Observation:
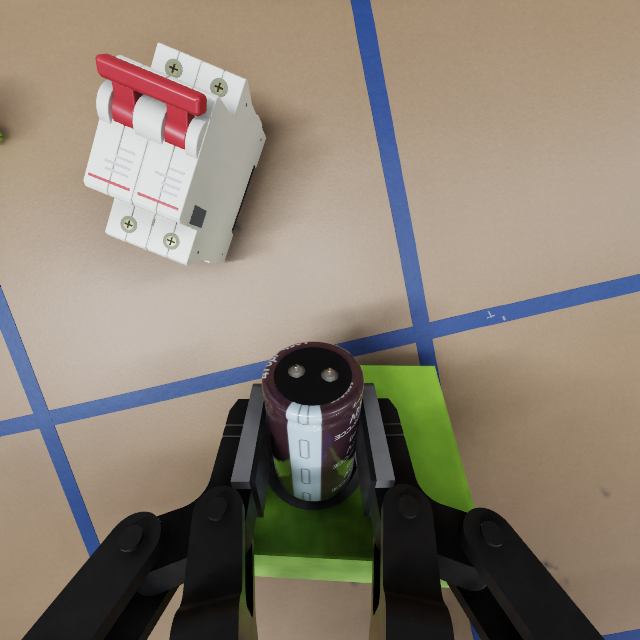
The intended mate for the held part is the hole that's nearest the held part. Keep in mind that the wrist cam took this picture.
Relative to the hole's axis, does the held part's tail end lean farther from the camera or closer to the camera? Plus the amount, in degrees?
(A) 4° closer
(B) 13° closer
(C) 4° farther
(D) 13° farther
C
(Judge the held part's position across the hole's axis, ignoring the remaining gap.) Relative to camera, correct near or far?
Far
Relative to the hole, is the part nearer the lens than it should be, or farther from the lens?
Nearer
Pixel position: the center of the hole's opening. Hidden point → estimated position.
(314, 451)
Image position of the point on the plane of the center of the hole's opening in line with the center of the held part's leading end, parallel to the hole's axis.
(314, 463)
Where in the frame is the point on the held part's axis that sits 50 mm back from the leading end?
(313, 373)
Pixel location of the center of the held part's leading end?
(314, 461)
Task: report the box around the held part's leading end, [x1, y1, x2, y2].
[275, 427, 352, 502]
